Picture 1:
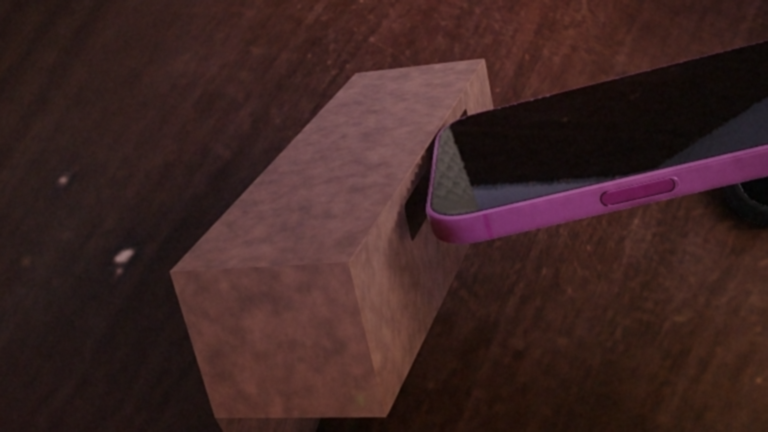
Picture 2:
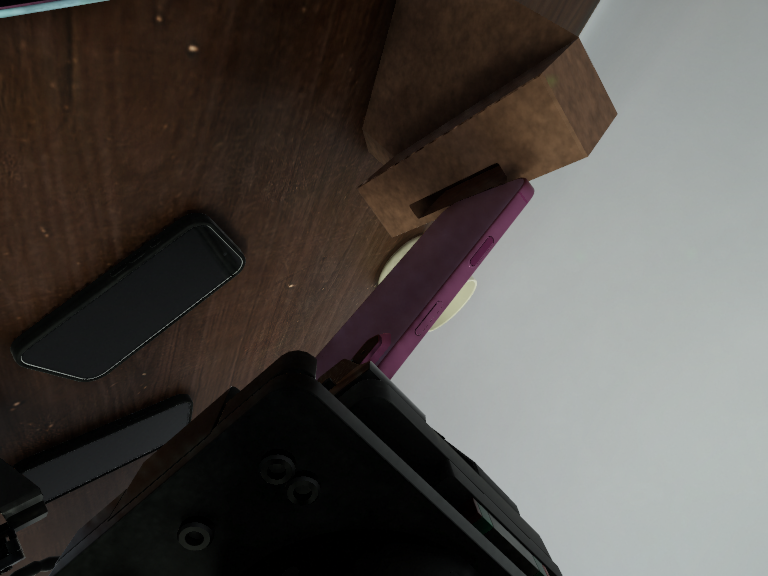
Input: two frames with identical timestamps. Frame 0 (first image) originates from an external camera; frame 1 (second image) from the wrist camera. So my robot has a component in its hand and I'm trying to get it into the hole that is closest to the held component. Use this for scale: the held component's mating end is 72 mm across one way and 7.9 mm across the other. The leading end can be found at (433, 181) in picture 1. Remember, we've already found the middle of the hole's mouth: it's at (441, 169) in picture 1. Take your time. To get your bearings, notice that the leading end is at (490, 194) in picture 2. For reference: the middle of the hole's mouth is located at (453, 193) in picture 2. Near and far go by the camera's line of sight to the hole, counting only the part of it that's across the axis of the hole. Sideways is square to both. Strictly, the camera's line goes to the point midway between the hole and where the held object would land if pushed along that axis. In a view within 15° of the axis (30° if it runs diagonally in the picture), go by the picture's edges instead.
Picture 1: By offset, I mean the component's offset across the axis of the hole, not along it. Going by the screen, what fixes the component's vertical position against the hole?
Bring it higher

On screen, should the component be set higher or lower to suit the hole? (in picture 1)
higher

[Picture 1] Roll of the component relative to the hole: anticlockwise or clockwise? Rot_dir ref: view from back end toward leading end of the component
anticlockwise

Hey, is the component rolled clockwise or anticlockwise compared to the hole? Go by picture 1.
anticlockwise

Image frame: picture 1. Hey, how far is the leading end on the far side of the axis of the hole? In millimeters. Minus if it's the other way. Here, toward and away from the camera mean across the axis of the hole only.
-28

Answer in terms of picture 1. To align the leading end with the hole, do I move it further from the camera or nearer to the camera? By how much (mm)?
further, 28 mm

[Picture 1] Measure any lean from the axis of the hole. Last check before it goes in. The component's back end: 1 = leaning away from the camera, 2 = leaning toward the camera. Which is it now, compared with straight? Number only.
1

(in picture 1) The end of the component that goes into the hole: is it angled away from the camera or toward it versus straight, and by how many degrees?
Toward the camera, 8°
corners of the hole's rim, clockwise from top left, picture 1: (466, 107), (472, 139), (411, 243), (403, 205)
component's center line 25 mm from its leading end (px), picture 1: (522, 160)
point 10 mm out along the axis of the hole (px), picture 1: (473, 166)
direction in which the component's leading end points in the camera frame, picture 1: [-0.95, 0.22, 0.21]
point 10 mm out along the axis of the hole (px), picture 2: (445, 202)
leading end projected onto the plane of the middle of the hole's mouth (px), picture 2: (495, 189)
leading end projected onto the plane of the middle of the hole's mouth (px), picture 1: (412, 183)

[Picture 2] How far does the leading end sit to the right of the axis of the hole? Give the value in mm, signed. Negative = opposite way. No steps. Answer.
16

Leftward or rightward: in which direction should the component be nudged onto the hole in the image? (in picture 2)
Leftward

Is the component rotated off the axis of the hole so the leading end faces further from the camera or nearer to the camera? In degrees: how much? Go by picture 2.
nearer, 12°

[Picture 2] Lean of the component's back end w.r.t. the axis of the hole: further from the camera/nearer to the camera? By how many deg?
further, 12°
